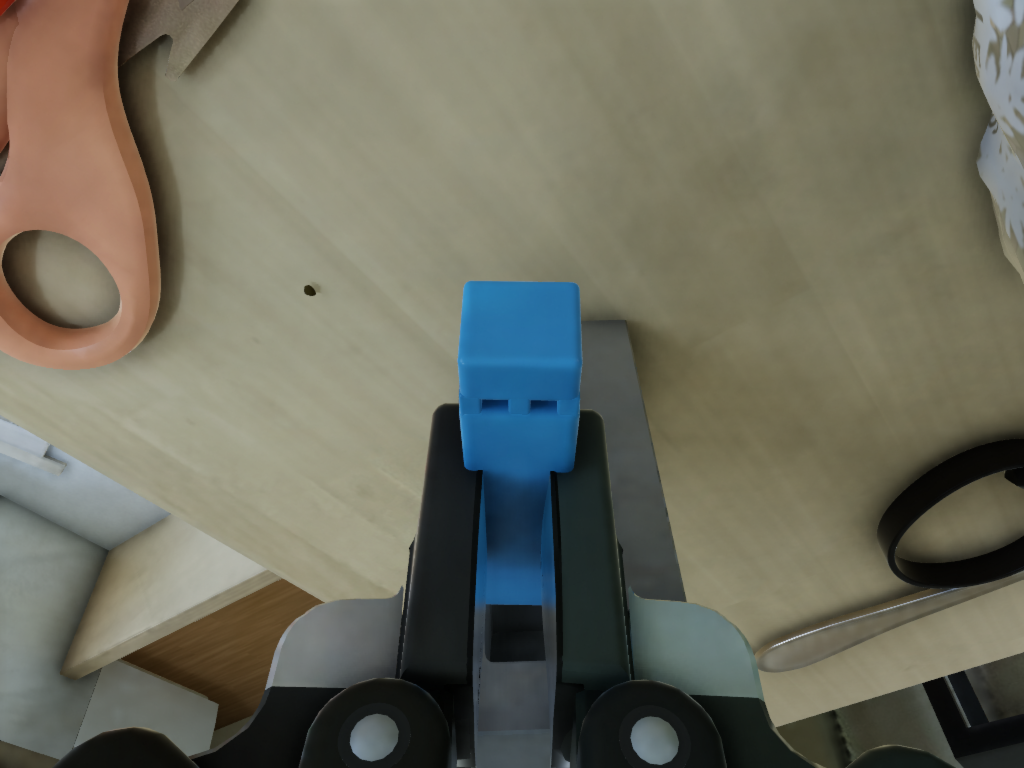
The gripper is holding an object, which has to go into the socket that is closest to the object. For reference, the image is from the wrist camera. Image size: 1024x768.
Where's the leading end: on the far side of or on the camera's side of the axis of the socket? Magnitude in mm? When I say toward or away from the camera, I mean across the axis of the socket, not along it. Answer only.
0 mm
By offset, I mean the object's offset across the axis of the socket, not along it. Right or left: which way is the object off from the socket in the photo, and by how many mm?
Left, 3 mm
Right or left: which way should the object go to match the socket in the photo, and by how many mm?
Right, 3 mm
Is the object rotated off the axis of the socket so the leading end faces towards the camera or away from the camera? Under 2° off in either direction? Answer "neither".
away
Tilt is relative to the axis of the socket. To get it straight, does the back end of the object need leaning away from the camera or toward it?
Away from the camera
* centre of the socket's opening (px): (534, 616)
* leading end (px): (518, 573)
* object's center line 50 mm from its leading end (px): (522, 385)
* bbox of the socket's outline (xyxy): [484, 574, 589, 662]
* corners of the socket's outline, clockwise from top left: (484, 577), (580, 574), (589, 659), (484, 662)
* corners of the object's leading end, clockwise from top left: (480, 539), (557, 541), (558, 608), (477, 607)
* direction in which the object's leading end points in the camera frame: [0.00, 0.60, 0.80]
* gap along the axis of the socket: 13 mm
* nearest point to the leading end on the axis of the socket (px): (535, 574)
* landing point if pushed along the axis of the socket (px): (518, 615)
